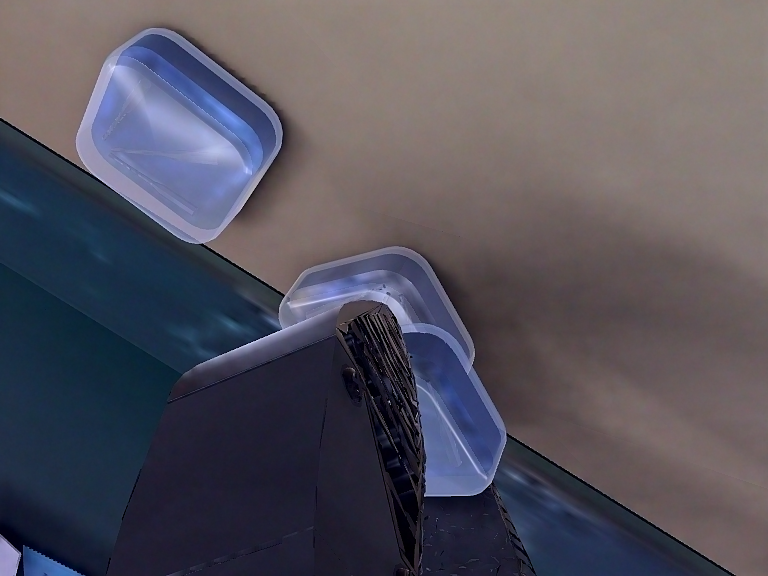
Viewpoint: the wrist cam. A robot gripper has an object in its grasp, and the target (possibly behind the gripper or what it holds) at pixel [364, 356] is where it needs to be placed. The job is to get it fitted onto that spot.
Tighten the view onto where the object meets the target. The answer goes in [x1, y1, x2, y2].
[200, 126, 650, 576]
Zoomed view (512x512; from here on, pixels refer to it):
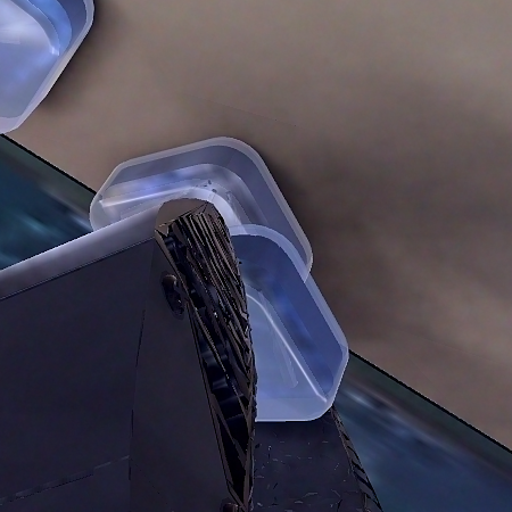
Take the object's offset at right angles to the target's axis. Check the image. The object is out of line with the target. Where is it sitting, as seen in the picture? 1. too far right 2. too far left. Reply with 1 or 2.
1
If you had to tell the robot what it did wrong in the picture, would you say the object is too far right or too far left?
I'd say it's too far right.
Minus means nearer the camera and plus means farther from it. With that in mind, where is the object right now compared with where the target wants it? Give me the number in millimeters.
-4.5 mm
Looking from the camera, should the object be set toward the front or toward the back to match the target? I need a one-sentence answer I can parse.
It should be set toward the back.
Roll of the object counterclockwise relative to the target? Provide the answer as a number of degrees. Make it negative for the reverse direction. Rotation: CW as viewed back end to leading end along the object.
-1
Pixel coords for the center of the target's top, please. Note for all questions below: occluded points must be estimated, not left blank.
(187, 262)
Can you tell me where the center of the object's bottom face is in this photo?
(239, 299)
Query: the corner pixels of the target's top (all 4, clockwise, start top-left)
(72, 208), (218, 175), (305, 317), (161, 333)
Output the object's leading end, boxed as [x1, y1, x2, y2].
[119, 214, 363, 369]
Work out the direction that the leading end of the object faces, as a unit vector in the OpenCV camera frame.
[0.37, -0.62, 0.69]
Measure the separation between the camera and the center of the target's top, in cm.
18.0 cm
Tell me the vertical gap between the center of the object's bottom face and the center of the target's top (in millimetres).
5.9 mm
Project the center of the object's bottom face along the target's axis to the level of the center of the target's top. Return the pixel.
(250, 277)
